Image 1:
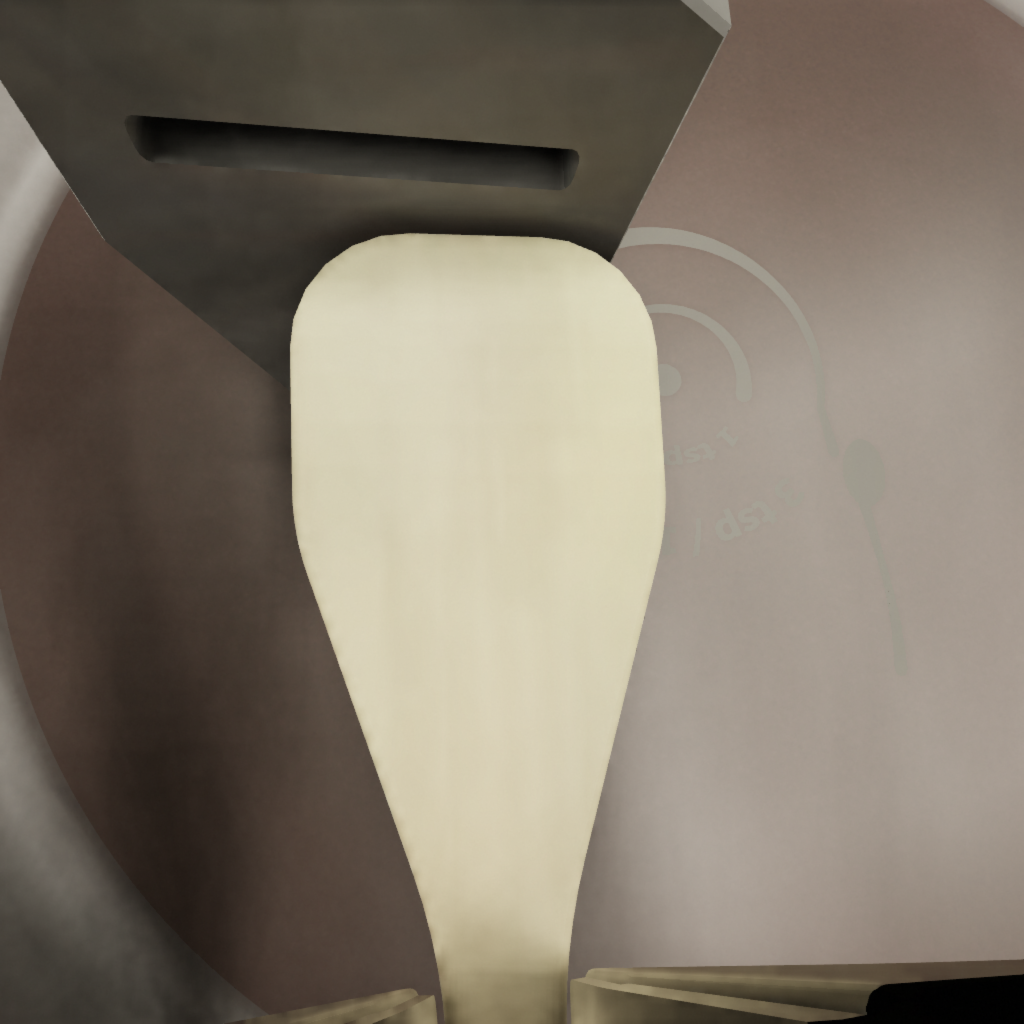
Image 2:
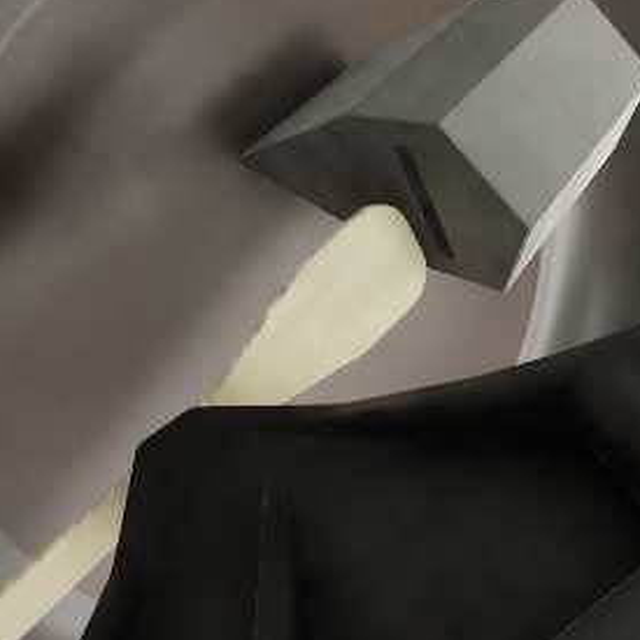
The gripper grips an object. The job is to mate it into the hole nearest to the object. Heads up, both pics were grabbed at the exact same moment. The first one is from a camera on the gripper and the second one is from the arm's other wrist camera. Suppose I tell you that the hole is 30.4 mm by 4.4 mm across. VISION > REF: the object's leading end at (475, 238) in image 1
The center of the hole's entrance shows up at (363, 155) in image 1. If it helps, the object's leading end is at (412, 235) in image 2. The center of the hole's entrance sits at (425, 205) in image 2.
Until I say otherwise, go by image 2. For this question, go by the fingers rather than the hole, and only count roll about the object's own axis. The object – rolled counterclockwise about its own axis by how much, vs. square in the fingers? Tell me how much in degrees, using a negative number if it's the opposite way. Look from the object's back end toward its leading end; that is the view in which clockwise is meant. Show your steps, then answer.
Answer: Across its leading end, its midline runs from (395, 201) to (428, 267)
Square in the fingers, that would run from (392, 200) to (431, 269)
So it's rolled about 6° clockwise
So: -6

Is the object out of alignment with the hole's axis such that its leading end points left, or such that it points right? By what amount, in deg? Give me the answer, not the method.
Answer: Right, 4 degrees

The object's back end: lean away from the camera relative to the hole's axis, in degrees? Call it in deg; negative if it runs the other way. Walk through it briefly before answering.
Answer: If it were straight, the object would be seen about 63° from end-on
It's seen about 69° from end-on
Its back end leans 69 - 63 = 6° away from the camera, so its leading end points toward the camera
So: +6

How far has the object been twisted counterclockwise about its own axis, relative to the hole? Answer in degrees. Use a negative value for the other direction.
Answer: +1

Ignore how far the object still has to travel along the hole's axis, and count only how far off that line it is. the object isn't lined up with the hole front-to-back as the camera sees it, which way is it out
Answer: back, away from the camera
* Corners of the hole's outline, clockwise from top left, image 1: (118, 113), (583, 150), (569, 191), (141, 161)
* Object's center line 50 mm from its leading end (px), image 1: (501, 904)
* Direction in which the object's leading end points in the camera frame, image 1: [-0.04, -0.99, 0.10]
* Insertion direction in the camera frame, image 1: [-0.04, -0.97, 0.23]
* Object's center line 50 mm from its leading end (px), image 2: (229, 407)
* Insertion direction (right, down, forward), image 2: [0.63, -0.61, 0.48]
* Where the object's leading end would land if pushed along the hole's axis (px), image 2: (418, 229)
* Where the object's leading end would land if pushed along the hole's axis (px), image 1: (474, 214)
